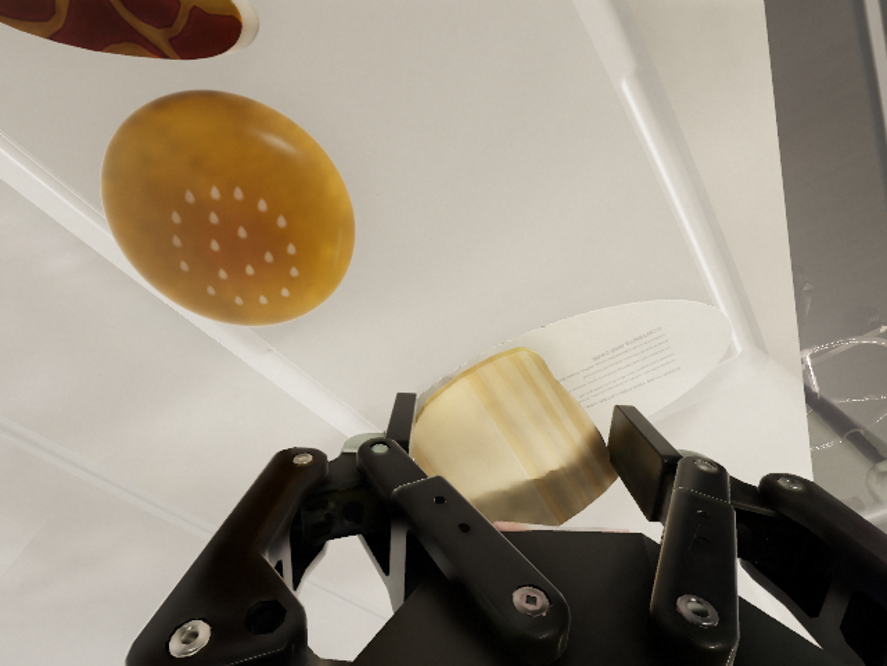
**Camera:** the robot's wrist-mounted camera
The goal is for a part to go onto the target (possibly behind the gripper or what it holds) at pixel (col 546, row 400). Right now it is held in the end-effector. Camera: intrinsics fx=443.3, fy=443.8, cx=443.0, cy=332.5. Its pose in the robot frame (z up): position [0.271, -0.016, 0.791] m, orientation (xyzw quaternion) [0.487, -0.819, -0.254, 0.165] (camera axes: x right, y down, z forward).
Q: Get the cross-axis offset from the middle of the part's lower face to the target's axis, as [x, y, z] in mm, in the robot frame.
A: [-4.6, -18.1, 0.0]

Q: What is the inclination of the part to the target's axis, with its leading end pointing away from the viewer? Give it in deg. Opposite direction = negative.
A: 25

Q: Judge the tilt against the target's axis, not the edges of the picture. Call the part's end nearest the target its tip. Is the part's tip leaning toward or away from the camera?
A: It's leaning away from the camera.

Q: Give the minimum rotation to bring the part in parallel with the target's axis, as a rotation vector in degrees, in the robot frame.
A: [-11, -23, 0]

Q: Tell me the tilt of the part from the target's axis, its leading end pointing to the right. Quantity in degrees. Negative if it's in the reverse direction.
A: -6

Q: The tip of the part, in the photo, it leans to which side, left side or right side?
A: left

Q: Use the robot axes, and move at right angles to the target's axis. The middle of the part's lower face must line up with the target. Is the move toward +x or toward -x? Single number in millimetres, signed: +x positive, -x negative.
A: -4.6

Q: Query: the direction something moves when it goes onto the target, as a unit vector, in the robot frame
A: [0.00, 0.00, -1.00]

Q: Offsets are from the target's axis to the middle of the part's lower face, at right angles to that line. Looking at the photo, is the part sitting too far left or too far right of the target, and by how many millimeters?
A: Too far left, 18.7 mm

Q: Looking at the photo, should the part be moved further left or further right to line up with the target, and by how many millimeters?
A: Further right, 18.7 mm
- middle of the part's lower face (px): (508, 445)
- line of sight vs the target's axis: 46°
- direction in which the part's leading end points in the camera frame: [-0.01, -0.17, 0.99]
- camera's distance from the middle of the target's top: 18.8 cm
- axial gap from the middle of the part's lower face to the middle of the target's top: 19.5 mm
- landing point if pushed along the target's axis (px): (501, 408)
